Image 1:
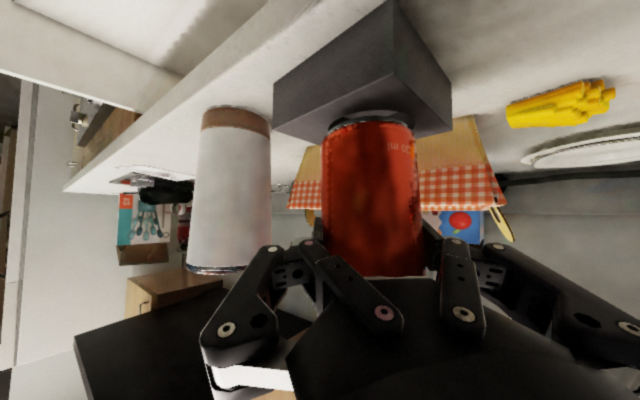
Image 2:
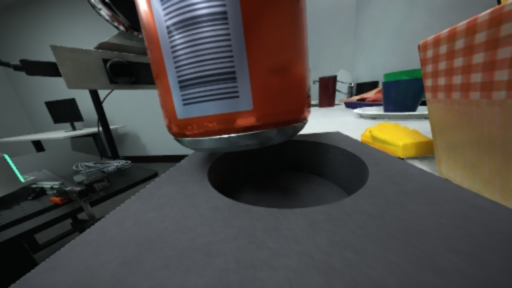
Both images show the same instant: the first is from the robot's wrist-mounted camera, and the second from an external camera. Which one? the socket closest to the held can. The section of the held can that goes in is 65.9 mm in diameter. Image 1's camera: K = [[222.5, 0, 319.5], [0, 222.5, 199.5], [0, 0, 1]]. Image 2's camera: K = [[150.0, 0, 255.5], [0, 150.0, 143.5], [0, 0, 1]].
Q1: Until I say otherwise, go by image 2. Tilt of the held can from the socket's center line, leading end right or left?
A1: Right
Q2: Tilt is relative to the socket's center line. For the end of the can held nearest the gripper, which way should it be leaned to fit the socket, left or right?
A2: right
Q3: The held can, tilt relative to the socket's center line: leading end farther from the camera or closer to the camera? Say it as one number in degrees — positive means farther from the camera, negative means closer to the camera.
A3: -4.4
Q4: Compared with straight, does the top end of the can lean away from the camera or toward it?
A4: away
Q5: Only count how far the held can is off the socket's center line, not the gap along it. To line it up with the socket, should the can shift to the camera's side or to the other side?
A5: the camera's side
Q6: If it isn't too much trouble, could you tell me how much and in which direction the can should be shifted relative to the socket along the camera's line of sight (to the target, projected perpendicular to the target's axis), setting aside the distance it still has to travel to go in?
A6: 7.7 mm toward the camera
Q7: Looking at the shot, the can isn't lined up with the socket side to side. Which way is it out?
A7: Left
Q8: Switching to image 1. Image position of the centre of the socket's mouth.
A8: (370, 129)
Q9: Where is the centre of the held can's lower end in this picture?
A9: (365, 133)
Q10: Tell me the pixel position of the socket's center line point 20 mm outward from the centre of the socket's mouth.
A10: (370, 154)
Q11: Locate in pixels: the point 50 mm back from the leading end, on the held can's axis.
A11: (368, 201)
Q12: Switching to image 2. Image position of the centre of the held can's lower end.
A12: (244, 138)
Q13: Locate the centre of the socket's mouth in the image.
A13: (281, 158)
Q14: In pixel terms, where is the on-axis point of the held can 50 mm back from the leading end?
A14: (229, 27)
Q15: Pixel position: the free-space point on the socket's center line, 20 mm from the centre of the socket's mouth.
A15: (278, 116)
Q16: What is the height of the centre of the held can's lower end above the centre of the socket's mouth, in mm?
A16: 9.6 mm
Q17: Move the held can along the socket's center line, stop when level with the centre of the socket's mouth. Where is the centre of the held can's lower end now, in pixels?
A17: (246, 155)
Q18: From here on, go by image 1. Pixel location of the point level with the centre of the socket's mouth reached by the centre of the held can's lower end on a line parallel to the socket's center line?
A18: (365, 120)
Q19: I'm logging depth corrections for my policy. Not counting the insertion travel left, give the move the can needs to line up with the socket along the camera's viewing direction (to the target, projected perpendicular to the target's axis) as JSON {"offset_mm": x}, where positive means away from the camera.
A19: {"offset_mm": 18.3}
